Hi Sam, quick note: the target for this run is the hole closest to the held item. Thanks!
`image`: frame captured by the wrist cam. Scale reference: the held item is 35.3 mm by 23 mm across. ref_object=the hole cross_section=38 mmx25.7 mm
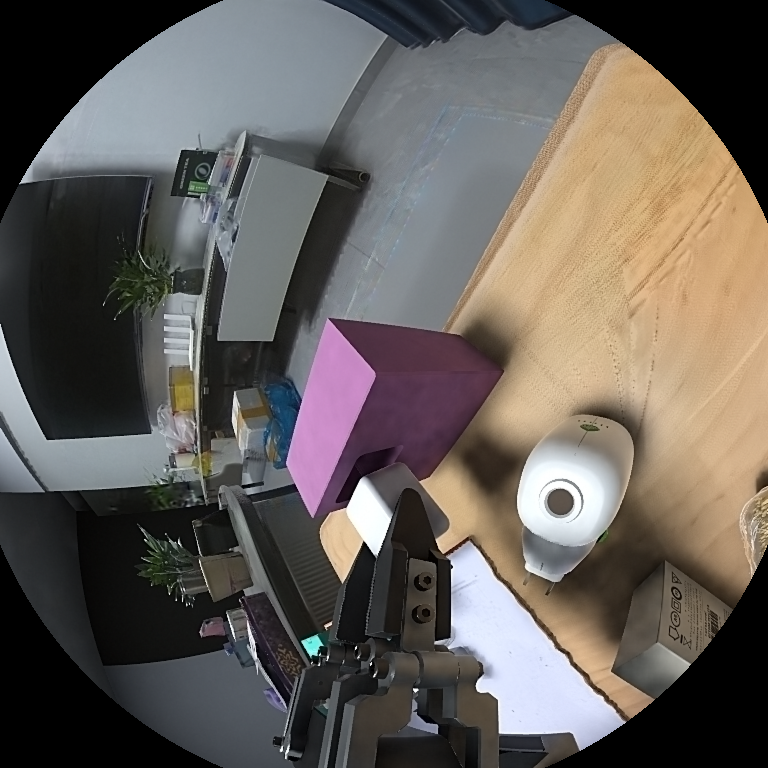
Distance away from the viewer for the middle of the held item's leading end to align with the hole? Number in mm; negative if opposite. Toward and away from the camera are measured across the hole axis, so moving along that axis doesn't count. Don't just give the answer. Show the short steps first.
Leading end at (370, 485), hole at (368, 476)
Gap along the axis ≈ 3.5 mm
Pushed straight in, it lands at (366, 479)
Its miss has a component of 1.5 px away from the viewer
Scale that way ≈ 0.83 px/mm
Offset = 1.5 / 0.83 = 1.8 mm
Final answer: -1.8
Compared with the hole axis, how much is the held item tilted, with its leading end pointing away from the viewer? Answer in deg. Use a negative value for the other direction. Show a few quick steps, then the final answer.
Leading end at (370, 485)
10 mm back along its center line: (382, 502)
If it were straight, that would be at (381, 502)
The difference has a component of 0.4 px away from the viewer
At about 0.65 px/mm, that's 0.4 / 0.65 = 0.6 mm
Its back end leans asin(0.6 / 10) = 3° that way, so its leading end points toward the viewer
Final answer: -3
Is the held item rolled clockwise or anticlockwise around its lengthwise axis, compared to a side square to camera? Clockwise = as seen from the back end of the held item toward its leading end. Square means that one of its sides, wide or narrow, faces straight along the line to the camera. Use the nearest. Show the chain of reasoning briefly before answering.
Across its leading end, its midline runs from (350, 493) to (388, 476)
Square to the camera, that would run from (350, 497) to (389, 472)
So it's rolled about 30° clockwise
Final answer: Clockwise
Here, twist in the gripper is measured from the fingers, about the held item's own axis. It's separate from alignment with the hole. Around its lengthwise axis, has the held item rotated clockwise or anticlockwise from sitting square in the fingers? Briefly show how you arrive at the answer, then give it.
Across its leading end, its midline runs from (350, 493) to (388, 476)
Square in the fingers, that would run from (351, 492) to (387, 478)
So it's rolled about 7° anticlockwise
Final answer: Anticlockwise
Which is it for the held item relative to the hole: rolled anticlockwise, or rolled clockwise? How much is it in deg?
8 degrees anticlockwise
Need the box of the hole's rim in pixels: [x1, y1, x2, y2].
[333, 443, 405, 504]
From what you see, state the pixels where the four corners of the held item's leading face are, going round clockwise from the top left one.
(359, 475), (399, 458), (378, 492), (343, 508)
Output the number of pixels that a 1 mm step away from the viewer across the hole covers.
0.8
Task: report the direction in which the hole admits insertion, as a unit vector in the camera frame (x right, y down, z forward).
[-0.53, -0.61, 0.58]
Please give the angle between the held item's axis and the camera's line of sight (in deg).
73
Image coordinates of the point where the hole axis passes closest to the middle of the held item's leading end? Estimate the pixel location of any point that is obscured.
(372, 482)
